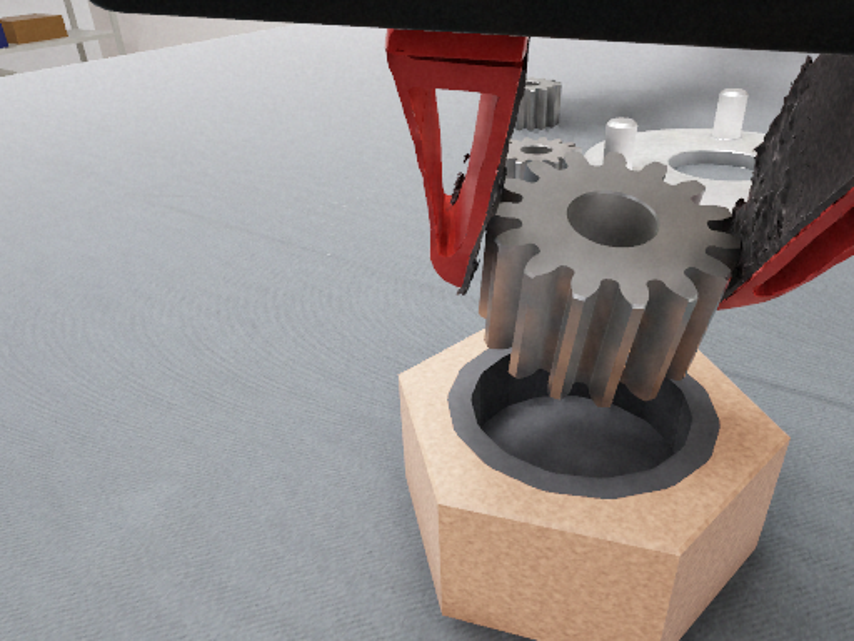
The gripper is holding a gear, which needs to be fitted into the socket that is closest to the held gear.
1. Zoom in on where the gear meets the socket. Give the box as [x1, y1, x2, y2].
[330, 100, 810, 580]
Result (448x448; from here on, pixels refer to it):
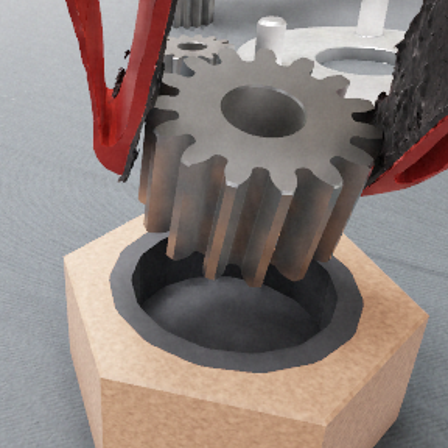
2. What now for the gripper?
Swing the gear's rear end 6.4° left and 14.7° farther from the camera, pivoting on its lower end. Move the gear 3 mm closer to the camera. Then slide it straight in.
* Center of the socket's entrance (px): [231, 281]
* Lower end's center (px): [237, 206]
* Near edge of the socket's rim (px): [224, 351]
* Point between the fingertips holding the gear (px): [246, 166]
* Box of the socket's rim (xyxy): [132, 228, 337, 353]
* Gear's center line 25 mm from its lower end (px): [262, 112]
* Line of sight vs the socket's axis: 52.9°
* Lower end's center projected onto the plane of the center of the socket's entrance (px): [231, 274]
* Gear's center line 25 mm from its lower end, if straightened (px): [248, 94]
